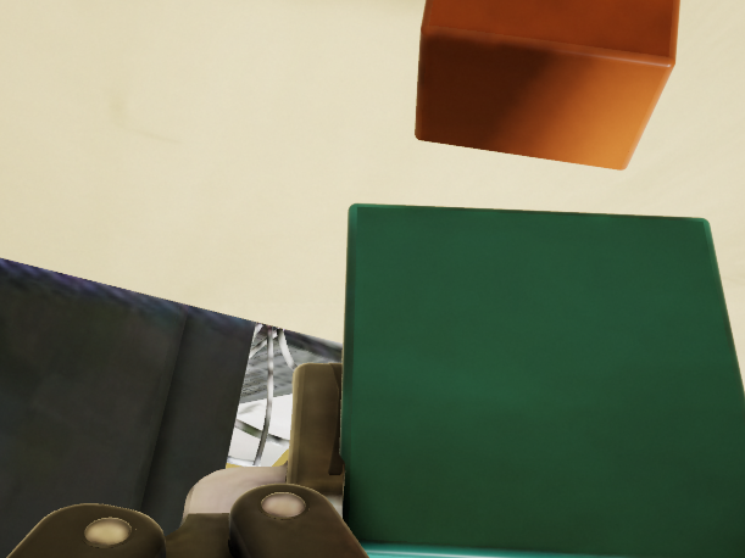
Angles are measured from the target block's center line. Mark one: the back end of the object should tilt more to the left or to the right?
left

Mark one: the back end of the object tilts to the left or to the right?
right

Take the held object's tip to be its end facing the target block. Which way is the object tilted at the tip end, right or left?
Left

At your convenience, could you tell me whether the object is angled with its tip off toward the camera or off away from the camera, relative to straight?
Away
